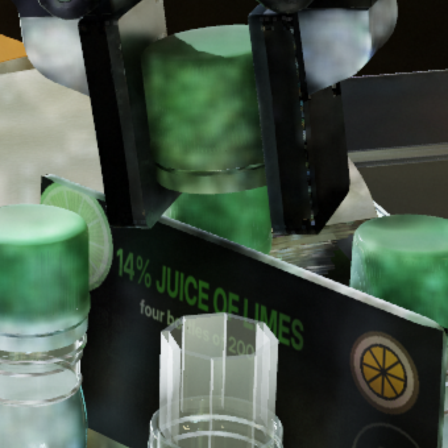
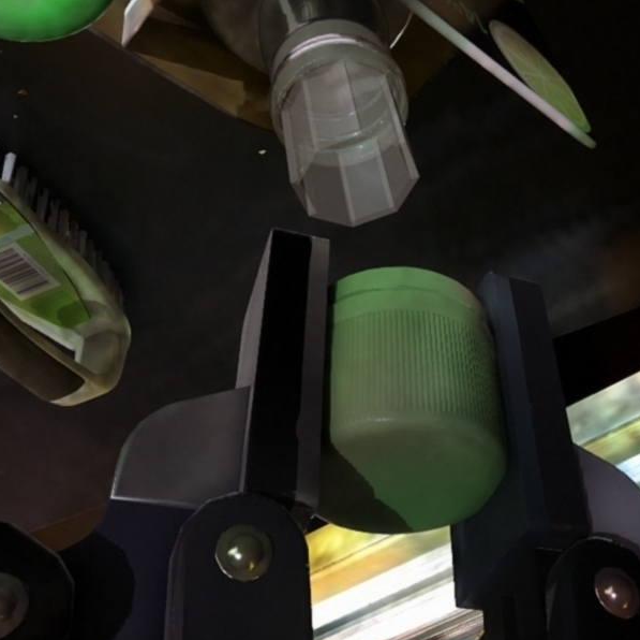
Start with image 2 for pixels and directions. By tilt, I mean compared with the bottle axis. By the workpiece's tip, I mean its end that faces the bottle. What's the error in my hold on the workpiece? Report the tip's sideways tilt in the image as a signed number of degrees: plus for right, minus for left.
7.8°
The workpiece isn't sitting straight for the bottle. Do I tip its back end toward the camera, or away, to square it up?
Away
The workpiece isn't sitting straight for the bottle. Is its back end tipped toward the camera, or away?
Toward
